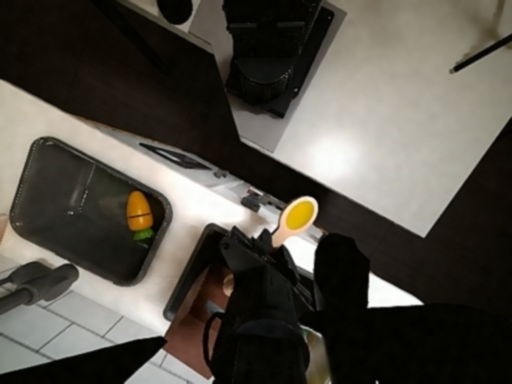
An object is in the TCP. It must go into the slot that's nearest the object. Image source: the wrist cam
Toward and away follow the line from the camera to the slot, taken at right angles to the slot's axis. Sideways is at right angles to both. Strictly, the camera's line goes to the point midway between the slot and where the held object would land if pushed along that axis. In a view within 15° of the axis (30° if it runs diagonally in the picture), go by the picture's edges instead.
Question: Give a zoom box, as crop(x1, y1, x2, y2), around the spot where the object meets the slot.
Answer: crop(150, 260, 250, 360)
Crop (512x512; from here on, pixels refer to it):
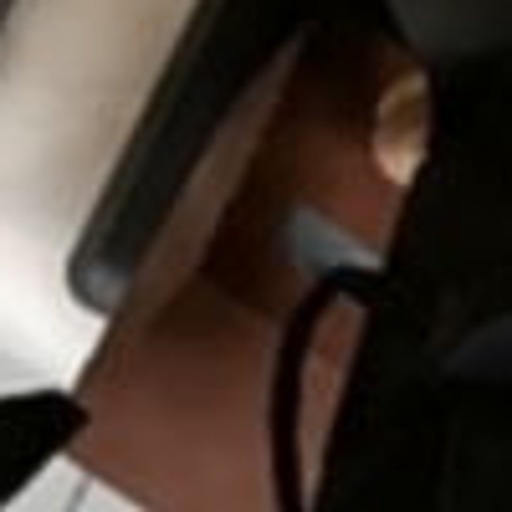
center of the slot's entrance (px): (339, 262)
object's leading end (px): (391, 165)
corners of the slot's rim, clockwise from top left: (301, 206), (391, 272), (380, 322), (284, 252)
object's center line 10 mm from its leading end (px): (420, 134)
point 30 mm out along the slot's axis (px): (425, 170)
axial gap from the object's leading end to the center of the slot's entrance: 0.0175 m
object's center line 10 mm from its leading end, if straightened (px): (419, 135)
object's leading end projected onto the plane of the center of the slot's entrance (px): (345, 215)
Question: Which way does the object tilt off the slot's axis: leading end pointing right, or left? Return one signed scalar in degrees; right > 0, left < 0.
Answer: 0
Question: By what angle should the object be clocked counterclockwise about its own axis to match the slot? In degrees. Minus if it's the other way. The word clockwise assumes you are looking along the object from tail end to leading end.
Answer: -1
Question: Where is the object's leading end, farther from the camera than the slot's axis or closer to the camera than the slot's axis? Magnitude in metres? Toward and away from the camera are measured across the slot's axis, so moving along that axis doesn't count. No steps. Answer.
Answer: 0.0089 m farther
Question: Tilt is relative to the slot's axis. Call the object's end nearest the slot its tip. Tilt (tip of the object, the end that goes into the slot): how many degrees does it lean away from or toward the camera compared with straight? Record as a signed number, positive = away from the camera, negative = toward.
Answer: -5°
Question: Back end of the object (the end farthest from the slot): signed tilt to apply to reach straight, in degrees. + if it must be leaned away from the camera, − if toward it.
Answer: -5°
